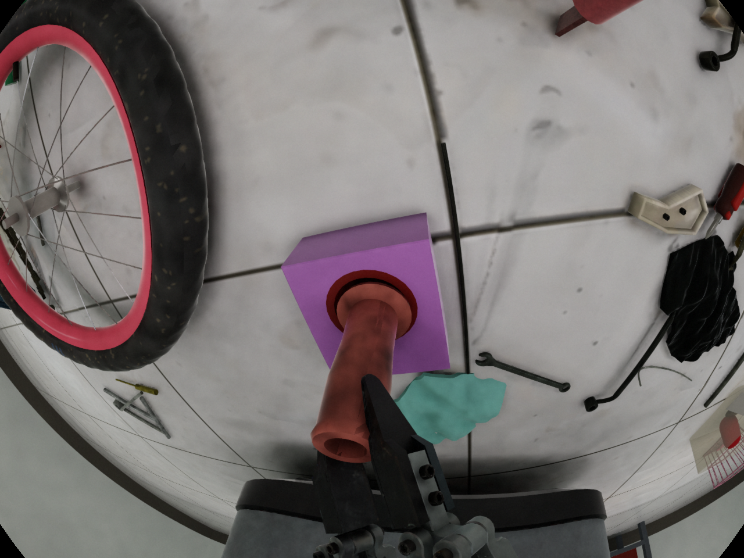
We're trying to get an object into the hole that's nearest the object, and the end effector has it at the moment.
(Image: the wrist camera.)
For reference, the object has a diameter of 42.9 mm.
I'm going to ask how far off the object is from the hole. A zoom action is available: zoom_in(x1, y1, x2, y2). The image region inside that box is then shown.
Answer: zoom_in(290, 240, 530, 480)
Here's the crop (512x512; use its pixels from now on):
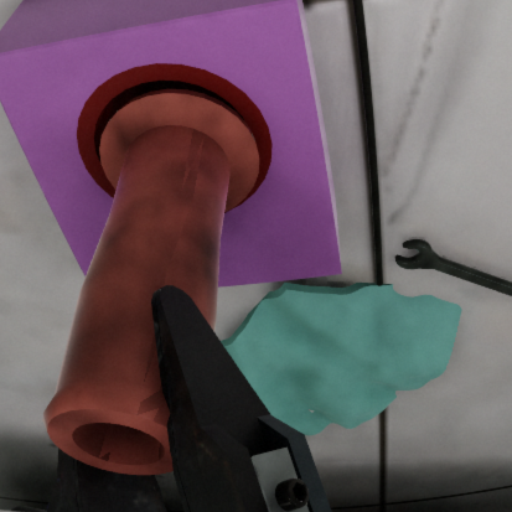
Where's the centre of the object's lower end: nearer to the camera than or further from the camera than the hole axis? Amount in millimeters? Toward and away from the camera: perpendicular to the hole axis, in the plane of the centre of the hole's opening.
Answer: further, 0.1 mm
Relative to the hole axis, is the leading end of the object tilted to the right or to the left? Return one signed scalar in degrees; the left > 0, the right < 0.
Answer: 0
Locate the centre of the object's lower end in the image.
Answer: (179, 154)
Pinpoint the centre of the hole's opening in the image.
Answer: (172, 149)
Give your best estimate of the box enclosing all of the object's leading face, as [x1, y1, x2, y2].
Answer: [103, 88, 258, 211]
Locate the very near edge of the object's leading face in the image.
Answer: (193, 89)
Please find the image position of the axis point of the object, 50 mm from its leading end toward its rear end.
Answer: (150, 296)
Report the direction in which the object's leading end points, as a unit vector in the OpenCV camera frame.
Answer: [0.13, -0.52, 0.84]
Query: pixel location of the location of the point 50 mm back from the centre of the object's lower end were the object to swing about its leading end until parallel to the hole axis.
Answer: (151, 297)
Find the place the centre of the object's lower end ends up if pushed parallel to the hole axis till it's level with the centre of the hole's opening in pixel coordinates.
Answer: (180, 150)
